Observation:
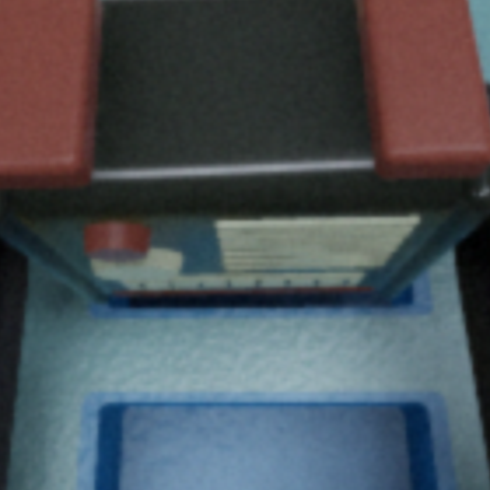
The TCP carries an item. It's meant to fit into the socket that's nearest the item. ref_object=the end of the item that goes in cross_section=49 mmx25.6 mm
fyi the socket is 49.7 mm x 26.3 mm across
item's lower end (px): (241, 223)
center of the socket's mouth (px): (256, 225)
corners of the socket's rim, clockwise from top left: (115, 154), (396, 148), (415, 306), (105, 309)
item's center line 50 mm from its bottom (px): (232, 116)
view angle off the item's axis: 13 deg
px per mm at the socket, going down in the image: 5.9
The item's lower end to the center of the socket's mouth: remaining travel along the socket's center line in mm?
Can't tell exactly when looking along the axis: about 0 to 11 mm. A side view would help.
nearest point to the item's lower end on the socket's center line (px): (256, 224)
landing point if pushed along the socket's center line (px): (241, 225)
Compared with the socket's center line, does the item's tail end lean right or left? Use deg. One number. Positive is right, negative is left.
0
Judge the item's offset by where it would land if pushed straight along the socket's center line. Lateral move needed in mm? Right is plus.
2.6 mm
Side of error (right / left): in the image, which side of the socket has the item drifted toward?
Left
